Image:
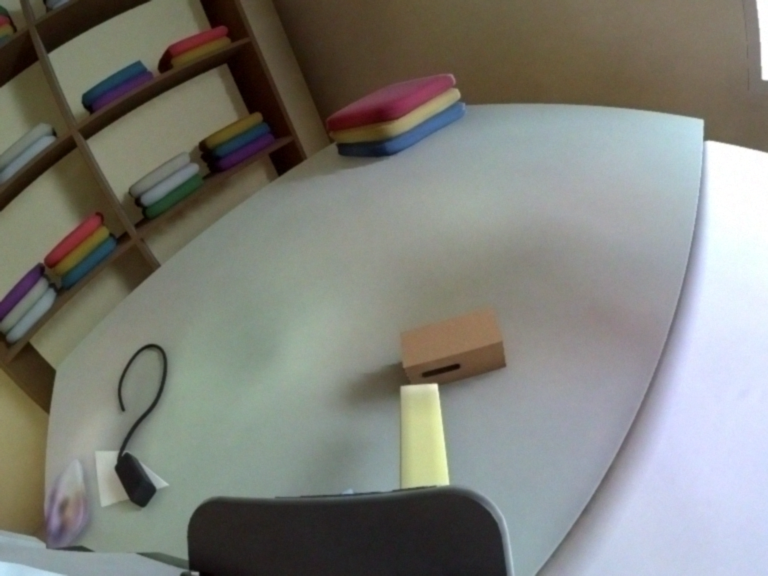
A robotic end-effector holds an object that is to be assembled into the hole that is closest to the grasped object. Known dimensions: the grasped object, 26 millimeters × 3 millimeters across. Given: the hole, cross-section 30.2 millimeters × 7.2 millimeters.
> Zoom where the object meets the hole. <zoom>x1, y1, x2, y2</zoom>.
<zoom>330, 280, 520, 470</zoom>
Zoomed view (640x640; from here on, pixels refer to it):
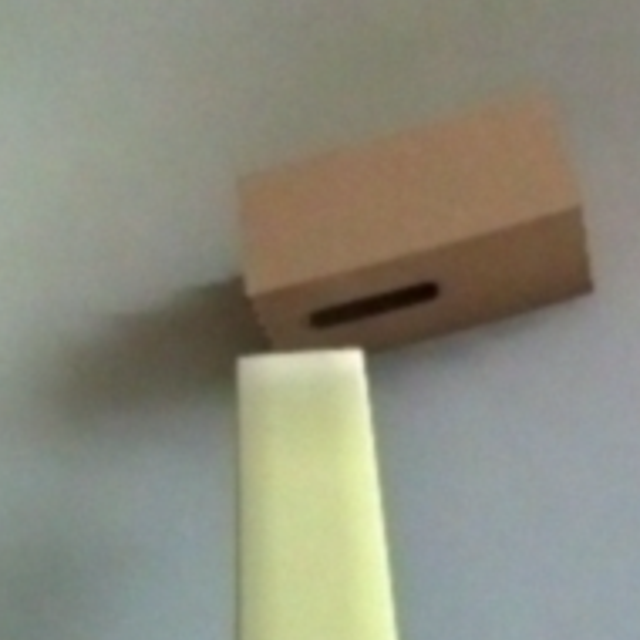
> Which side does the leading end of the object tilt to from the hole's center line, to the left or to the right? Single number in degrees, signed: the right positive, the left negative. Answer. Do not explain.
2
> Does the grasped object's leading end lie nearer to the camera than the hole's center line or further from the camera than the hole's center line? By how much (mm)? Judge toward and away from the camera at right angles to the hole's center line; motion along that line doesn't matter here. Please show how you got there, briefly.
Leading end at (298, 358), hole at (373, 305)
Gap along the axis ≈ 19.2 mm
Pushed straight in, it lands at (289, 287)
Its miss has a component of 31.4 px nearer to the camera
Scale that way ≈ 2.81 px/mm
Offset = 31.4 / 2.81 = 11.2 mm
=> nearer, 11.2 mm
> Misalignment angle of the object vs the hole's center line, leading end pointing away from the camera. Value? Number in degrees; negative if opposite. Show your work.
If it were straight, the object would be seen about 54° from end-on
It's seen about 42° from end-on
Its rear end leans 54 - 42 = 12° nearer to the camera, so its leading end points further from the camera
=> 12
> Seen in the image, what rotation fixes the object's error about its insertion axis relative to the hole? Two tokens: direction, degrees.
anticlockwise 13
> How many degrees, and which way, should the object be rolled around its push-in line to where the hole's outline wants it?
13° counterclockwise.
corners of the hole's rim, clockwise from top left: (304, 313), (436, 279), (441, 297), (312, 331)
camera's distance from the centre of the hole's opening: 26.8 cm
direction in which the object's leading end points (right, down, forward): [0.03, -0.44, 0.90]
